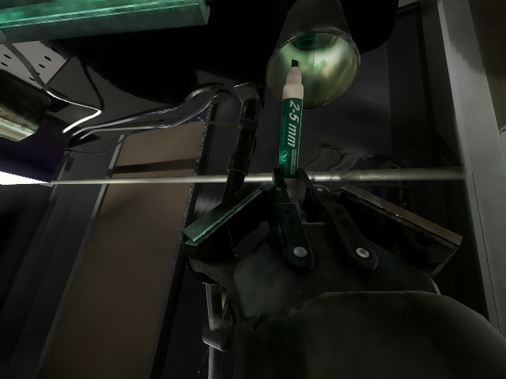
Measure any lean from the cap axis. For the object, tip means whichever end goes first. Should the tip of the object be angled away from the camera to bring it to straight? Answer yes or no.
no
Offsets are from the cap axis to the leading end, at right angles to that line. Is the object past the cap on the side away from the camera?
No
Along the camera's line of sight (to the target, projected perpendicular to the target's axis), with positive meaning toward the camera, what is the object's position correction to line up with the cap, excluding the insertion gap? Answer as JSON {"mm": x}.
{"mm": -12}
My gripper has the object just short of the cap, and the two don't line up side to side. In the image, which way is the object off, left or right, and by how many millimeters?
Left, 8 mm
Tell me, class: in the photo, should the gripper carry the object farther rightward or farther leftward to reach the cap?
It should carry it farther rightward.
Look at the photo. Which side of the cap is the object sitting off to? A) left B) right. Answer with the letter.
A
